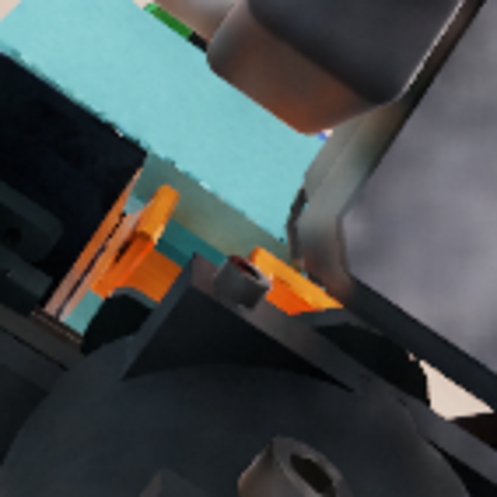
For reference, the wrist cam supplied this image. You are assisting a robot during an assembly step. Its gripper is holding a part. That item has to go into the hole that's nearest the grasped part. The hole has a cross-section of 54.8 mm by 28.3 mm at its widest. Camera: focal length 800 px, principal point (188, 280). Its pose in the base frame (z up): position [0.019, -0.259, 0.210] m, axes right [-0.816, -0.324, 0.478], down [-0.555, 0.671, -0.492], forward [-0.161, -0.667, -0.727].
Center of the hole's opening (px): (179, 272)
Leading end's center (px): (231, 272)
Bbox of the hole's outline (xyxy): [67, 179, 292, 341]
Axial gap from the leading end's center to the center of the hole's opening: 0.0030 m
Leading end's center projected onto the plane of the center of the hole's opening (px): (234, 264)
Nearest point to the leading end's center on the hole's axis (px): (175, 280)
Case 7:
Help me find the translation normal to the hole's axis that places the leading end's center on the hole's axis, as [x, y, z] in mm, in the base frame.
[8.5, 0.0, -13.5]
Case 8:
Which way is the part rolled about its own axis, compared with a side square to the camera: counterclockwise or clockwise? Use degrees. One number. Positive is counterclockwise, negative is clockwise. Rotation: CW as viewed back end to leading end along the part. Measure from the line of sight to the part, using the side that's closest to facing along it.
-16
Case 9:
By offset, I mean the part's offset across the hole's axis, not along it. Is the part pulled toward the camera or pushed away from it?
pulled
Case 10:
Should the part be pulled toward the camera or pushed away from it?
pushed
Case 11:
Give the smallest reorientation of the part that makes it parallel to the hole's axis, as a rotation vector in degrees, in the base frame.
[0, 0, 0]
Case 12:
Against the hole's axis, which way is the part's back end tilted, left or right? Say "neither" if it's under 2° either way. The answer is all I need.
neither
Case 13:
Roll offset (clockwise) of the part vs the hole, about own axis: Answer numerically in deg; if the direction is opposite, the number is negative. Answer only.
0
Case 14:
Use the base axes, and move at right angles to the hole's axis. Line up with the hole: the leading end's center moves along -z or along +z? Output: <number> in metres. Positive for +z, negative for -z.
-0.0135
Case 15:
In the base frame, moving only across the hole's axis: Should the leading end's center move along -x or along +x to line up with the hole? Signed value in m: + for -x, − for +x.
-0.0085
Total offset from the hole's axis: 0.0159 m
